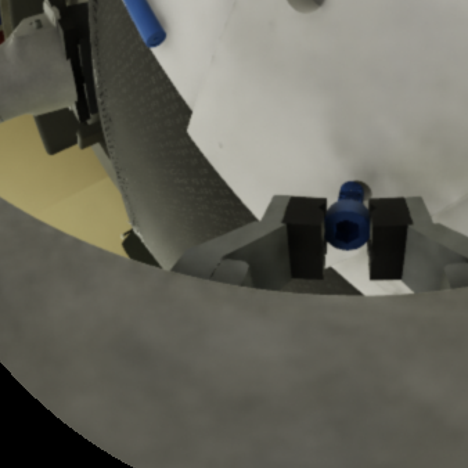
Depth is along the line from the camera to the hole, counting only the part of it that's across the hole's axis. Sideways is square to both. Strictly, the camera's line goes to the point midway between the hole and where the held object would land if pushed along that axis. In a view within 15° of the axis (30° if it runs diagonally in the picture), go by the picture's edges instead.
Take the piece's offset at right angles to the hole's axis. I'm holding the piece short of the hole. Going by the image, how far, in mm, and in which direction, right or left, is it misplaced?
2.2 mm, left

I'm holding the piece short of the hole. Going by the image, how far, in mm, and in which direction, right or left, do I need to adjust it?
2.2 mm, right

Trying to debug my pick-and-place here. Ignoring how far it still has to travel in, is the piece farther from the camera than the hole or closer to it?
Closer

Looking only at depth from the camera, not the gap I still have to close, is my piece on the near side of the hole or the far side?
It's on the near side.

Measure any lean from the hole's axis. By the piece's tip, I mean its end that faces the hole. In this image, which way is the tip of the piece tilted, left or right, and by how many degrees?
Left, 13 degrees

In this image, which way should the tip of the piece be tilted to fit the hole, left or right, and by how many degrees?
Right, 13 degrees

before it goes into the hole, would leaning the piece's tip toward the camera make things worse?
no
